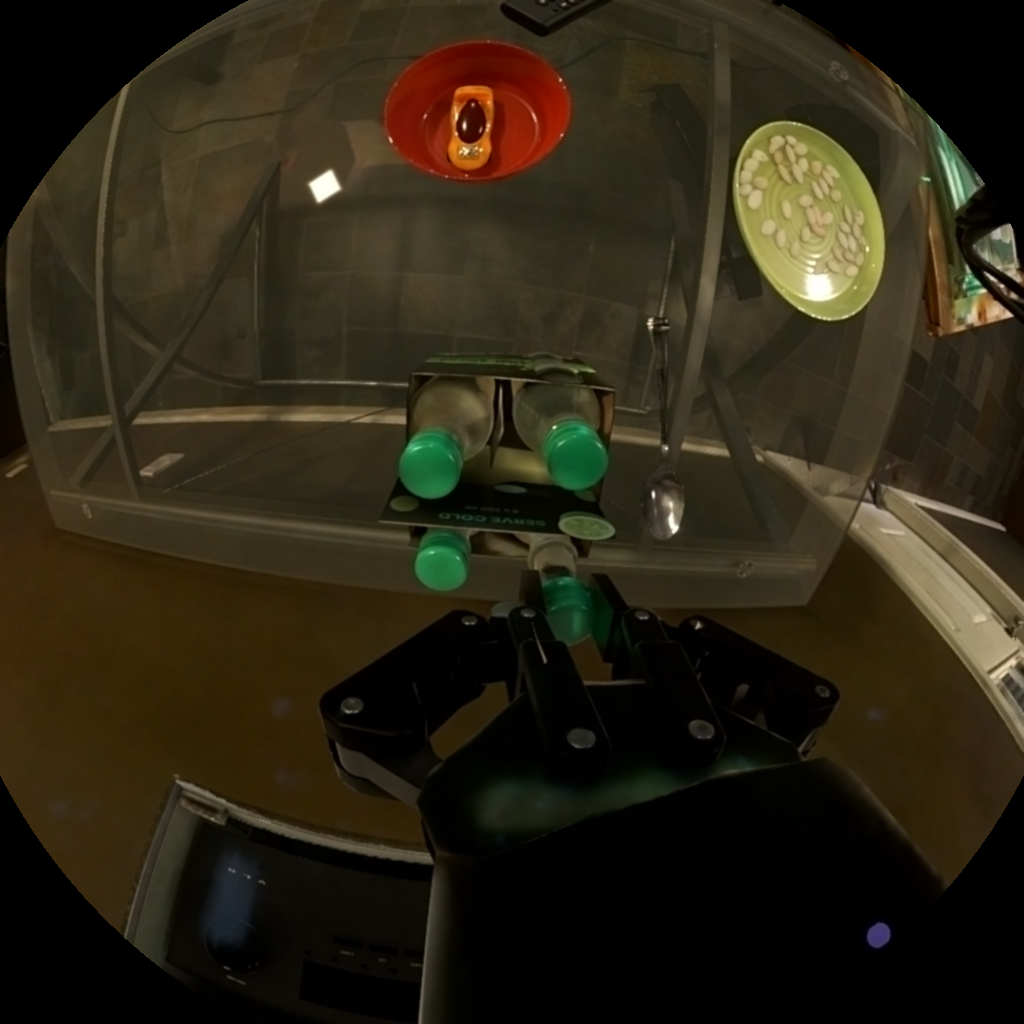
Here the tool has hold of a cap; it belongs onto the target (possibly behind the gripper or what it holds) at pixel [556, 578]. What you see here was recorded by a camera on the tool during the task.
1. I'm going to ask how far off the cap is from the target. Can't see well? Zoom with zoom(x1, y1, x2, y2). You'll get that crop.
zoom(500, 510, 630, 640)
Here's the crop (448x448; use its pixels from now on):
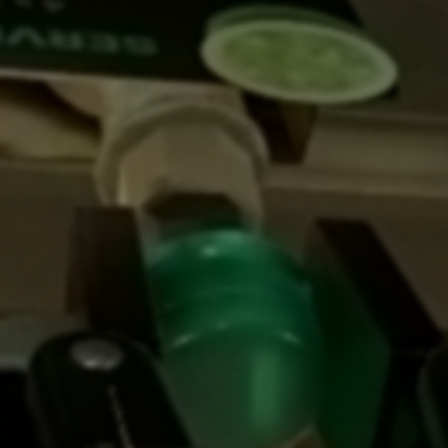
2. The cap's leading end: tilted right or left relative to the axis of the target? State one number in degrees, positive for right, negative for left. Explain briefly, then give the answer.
Leading end at [210, 307]
10 mm back along its center line: [219, 361]
If it were straight, that would be at [219, 363]
The difference has a component of 0.0 px right
At about 8.38 px/mm, that's 0.0 / 8.38 = 0.0 mm
Its rear end leans asin(0.0 / 10) = 0° that way
So: 0
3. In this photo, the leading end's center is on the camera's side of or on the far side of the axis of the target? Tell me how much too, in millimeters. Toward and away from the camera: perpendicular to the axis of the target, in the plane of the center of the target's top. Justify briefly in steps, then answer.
Leading end at [210, 307], target at [193, 237]
Gap along the axis ≈ 20.9 mm
Pushed straight on, it lands at [192, 203]
Its miss has a component of 33.6 px towards the camera
Scale that way ≈ 5.52 px/mm
Offset = 33.6 / 5.52 = 6.1 mm
So: 6.1 mm to the camera's side
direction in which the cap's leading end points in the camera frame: [-0.01, -0.48, 0.88]
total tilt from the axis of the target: 2°
